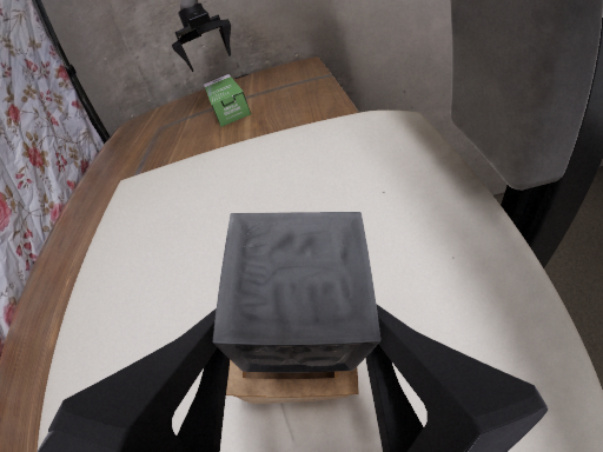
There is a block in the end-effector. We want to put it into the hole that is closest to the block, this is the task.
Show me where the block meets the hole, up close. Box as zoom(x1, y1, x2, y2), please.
zoom(220, 230, 400, 410)
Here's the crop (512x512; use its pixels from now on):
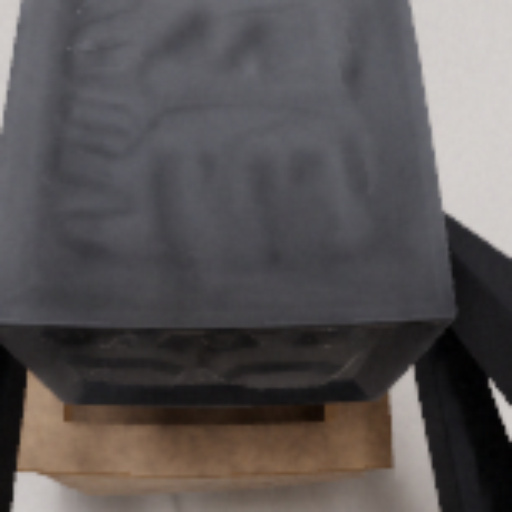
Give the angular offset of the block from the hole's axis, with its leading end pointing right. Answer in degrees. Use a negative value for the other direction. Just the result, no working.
4
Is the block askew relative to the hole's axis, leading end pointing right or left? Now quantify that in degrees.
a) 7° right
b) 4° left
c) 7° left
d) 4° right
d
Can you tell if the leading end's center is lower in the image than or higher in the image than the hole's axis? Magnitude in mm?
0 mm
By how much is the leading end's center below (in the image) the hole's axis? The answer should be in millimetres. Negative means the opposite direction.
0
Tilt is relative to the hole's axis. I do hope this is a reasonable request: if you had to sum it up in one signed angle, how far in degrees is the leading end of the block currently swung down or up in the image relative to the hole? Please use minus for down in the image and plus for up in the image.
-8°
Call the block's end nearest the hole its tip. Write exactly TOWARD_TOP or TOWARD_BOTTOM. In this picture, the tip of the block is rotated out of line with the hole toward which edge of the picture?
TOWARD_BOTTOM
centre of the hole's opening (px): (199, 294)
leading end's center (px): (219, 260)
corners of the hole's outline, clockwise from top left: (72, 167), (323, 169), (337, 421), (63, 422)
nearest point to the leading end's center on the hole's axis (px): (204, 262)
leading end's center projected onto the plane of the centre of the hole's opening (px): (211, 292)
